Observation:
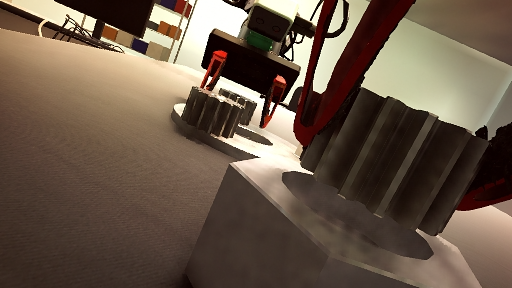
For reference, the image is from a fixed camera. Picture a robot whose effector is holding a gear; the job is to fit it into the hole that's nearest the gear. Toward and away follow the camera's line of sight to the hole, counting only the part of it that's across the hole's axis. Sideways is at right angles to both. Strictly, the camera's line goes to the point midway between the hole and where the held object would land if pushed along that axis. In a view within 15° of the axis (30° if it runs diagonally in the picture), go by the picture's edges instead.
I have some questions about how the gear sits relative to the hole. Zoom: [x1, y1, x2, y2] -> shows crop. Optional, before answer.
[250, 38, 500, 288]
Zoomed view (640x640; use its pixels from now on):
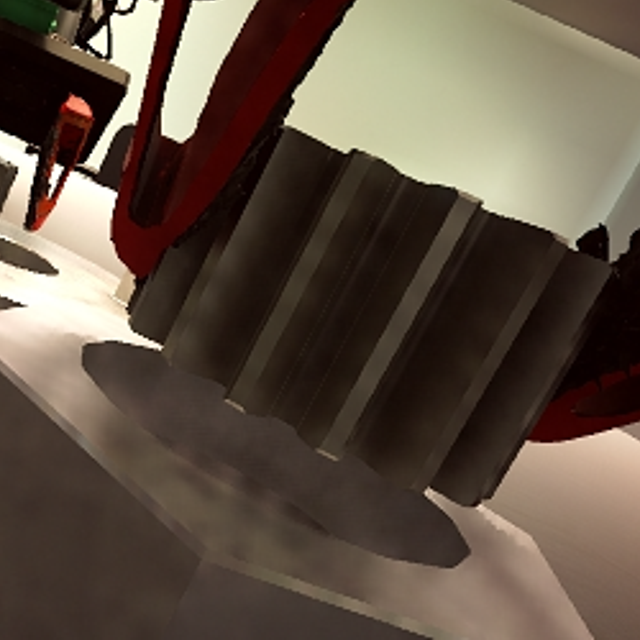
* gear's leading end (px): (293, 395)
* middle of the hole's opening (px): (263, 434)
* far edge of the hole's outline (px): (281, 400)
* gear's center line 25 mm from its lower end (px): (401, 193)
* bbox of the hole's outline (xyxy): [81, 340, 468, 566]
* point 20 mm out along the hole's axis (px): (347, 271)
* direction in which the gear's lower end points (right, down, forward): [-0.40, 0.90, 0.18]
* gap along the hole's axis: 4.7 mm
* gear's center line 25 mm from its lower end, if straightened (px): (399, 192)
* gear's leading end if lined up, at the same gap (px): (282, 397)
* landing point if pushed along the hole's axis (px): (274, 431)
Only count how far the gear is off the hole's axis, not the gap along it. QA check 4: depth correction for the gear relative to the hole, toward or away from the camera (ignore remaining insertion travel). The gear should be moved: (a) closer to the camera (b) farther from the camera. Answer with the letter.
a
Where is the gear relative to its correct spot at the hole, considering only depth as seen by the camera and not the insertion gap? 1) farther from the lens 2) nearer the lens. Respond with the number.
1
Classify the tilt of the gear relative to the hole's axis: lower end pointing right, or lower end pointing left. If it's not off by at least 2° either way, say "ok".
ok
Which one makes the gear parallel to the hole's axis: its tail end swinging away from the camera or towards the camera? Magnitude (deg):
towards, 0.6°
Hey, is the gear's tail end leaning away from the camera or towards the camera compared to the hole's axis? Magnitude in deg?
away, 0.6°
